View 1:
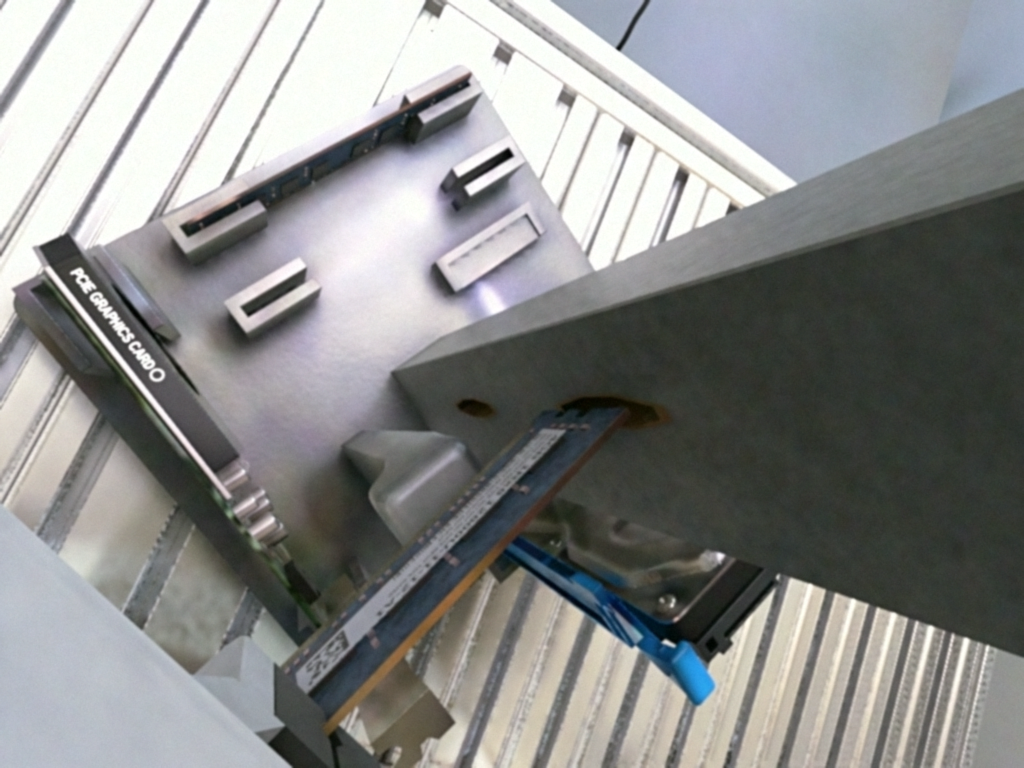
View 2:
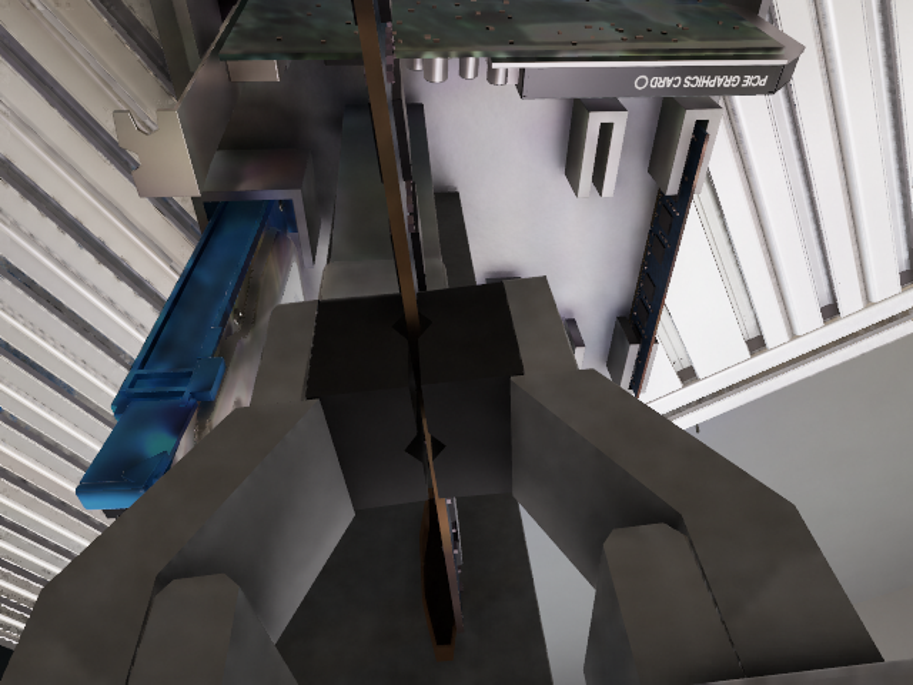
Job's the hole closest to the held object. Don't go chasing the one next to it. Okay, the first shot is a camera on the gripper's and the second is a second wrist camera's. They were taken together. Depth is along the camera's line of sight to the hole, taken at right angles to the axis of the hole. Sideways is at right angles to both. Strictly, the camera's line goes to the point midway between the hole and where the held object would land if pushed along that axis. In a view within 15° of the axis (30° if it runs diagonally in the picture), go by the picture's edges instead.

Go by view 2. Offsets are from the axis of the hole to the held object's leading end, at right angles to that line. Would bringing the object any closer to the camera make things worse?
Yes
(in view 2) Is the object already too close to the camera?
Yes
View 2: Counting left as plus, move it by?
3.1 mm
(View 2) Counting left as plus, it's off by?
-3.1 mm
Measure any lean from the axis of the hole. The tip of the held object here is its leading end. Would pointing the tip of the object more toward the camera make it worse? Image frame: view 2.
No
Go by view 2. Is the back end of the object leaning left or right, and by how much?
Left, 5°
